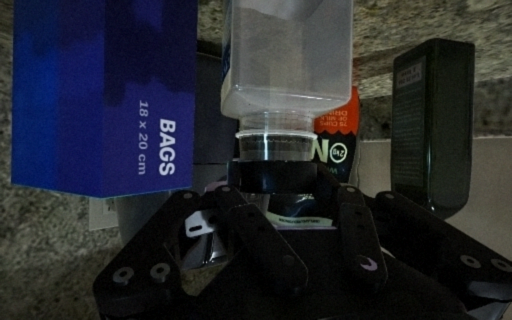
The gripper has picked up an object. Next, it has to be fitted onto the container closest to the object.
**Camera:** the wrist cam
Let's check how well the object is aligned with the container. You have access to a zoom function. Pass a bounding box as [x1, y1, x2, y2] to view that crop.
[250, 120, 370, 240]
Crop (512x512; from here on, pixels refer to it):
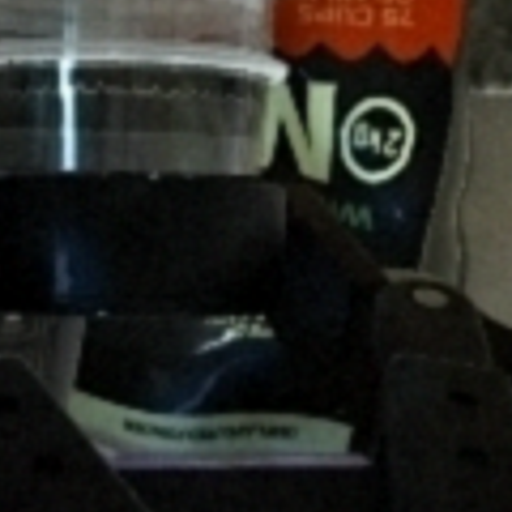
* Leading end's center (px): [111, 185]
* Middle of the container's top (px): [107, 171]
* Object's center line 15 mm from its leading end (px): [110, 278]
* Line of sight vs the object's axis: 87°
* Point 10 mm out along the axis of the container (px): [106, 233]
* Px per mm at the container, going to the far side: 0.0
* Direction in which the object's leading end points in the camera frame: [0.02, -1.00, 0.06]
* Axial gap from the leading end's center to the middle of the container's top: 2.3 mm
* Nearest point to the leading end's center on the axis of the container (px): [107, 185]
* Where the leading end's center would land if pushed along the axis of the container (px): [111, 171]
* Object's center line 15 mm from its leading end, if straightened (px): [109, 278]

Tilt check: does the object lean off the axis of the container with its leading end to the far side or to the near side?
Far side

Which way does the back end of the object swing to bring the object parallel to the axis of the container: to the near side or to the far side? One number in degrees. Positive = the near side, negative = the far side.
-3

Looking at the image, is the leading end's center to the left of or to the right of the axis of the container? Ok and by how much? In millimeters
Right, 0.7 mm
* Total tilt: 3°
